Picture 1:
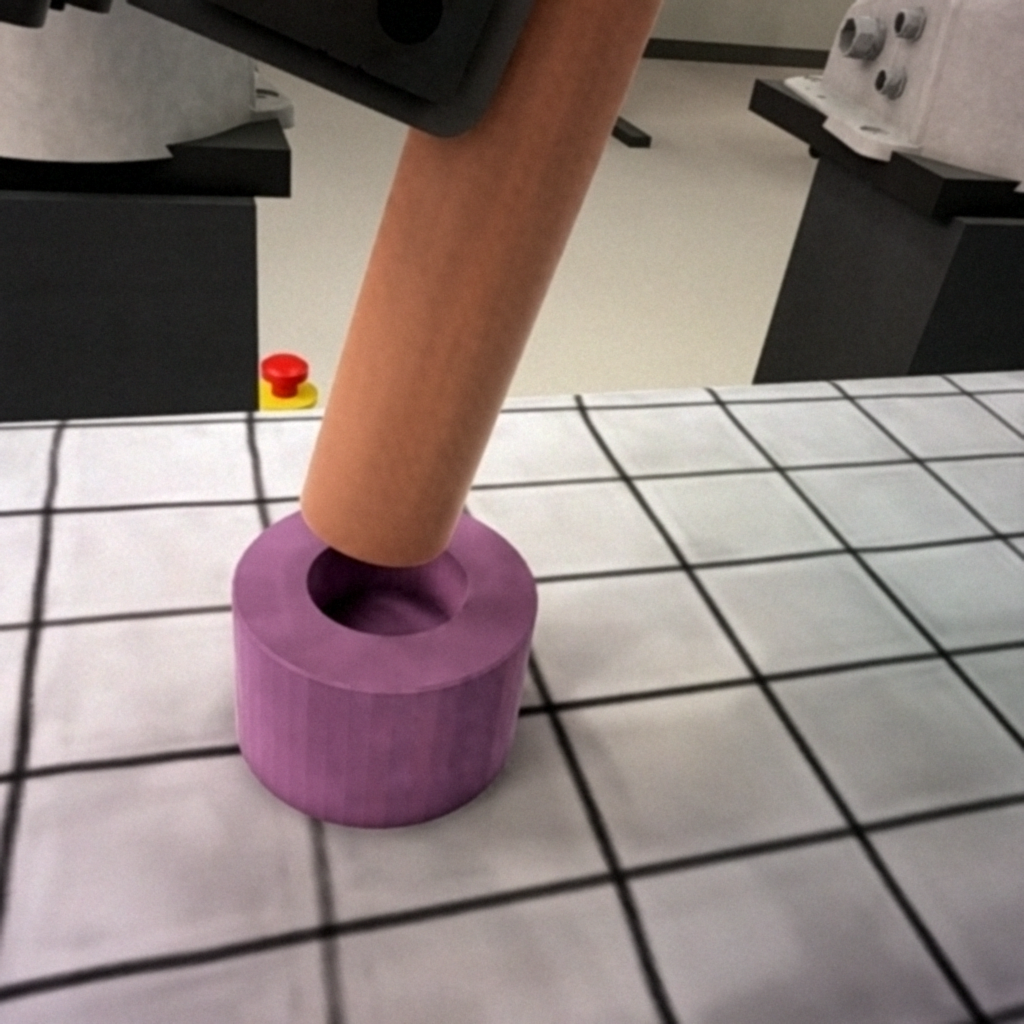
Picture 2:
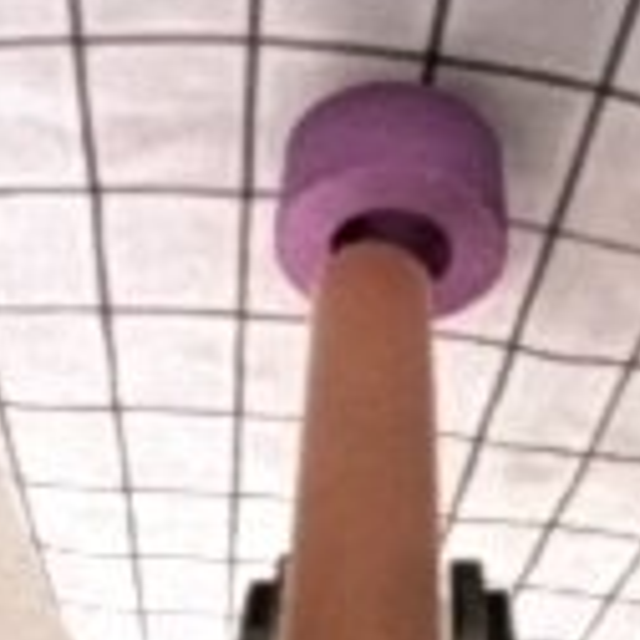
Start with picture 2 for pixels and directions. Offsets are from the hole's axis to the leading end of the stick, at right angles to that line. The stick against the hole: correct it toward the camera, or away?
toward the camera
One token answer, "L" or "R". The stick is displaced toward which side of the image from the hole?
L
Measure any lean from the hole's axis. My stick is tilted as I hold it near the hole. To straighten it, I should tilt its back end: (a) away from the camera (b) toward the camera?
a
